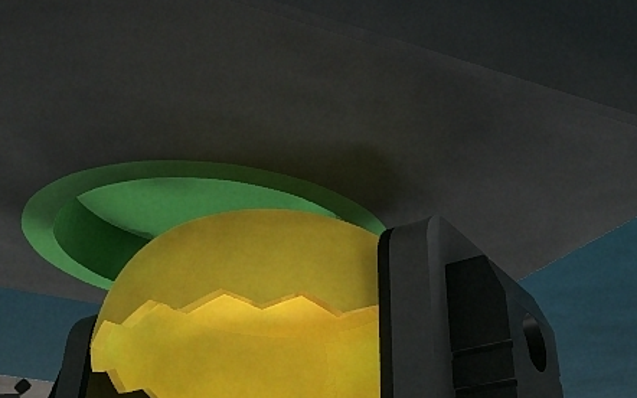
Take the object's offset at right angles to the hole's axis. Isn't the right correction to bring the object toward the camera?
No

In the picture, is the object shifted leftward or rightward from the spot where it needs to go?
It's shifted rightward.

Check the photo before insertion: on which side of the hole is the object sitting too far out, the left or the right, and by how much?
The right, 10 mm

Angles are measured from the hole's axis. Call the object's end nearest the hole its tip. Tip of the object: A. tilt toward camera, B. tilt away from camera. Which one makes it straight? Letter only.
A

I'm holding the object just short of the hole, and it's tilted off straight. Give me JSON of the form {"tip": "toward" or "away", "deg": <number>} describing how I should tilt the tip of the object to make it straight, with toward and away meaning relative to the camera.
{"tip": "toward", "deg": 4}

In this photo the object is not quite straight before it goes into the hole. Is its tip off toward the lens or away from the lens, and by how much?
Away from the lens, 4°
